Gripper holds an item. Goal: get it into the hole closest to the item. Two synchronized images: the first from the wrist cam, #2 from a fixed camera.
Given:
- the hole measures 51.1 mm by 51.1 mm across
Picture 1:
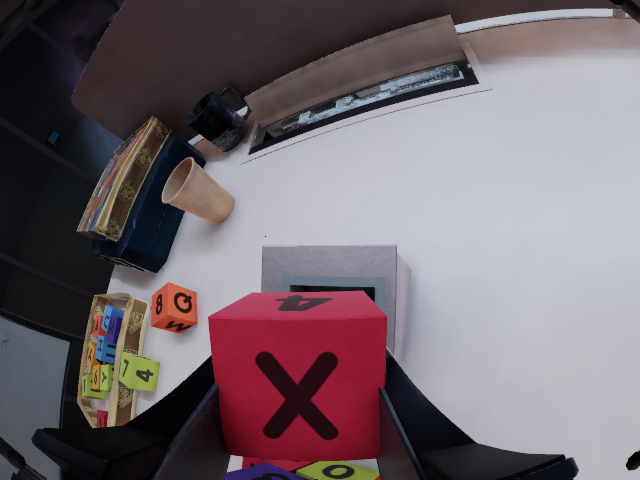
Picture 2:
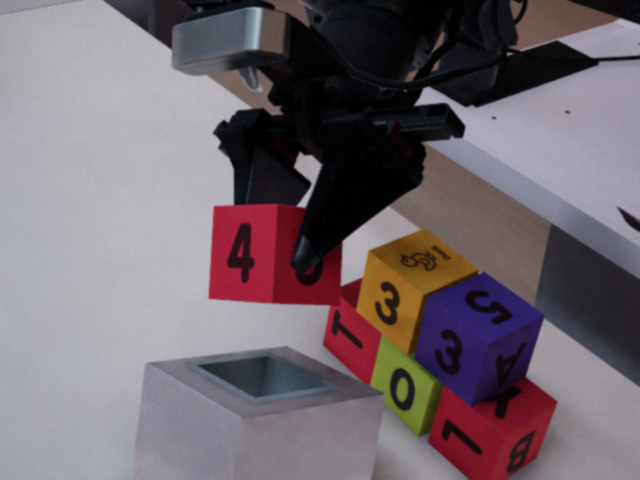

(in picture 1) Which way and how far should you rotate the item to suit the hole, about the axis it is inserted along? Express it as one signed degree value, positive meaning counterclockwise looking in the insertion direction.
-2.0°

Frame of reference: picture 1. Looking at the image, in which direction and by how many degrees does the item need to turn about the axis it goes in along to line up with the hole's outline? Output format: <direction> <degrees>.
clockwise 2.0

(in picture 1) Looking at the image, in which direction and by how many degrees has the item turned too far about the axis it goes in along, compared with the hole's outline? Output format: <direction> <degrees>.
counterclockwise 2.0

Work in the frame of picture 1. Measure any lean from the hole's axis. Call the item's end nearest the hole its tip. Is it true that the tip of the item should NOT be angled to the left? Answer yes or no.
yes

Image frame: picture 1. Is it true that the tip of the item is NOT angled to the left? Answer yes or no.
no

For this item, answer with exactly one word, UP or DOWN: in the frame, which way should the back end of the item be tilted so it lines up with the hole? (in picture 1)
UP
